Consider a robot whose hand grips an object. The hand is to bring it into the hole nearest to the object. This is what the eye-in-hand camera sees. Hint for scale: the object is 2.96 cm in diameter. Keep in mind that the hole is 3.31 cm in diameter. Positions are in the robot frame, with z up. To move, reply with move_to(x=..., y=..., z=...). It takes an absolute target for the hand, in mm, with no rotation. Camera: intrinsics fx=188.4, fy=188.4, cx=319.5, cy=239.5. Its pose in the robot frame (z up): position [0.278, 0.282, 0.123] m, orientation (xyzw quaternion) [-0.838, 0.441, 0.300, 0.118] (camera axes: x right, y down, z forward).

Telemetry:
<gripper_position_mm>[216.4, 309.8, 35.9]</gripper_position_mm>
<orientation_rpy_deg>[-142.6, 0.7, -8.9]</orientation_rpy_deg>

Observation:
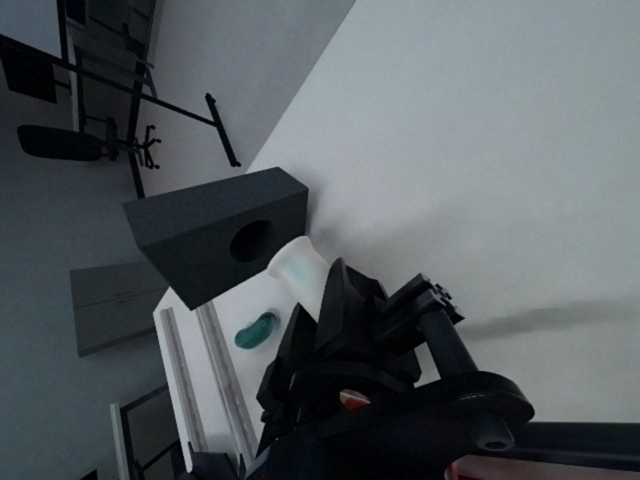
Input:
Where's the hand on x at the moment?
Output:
216.4
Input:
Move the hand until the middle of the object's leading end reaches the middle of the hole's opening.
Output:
move_to(x=206.0, y=336.4, z=37.3)
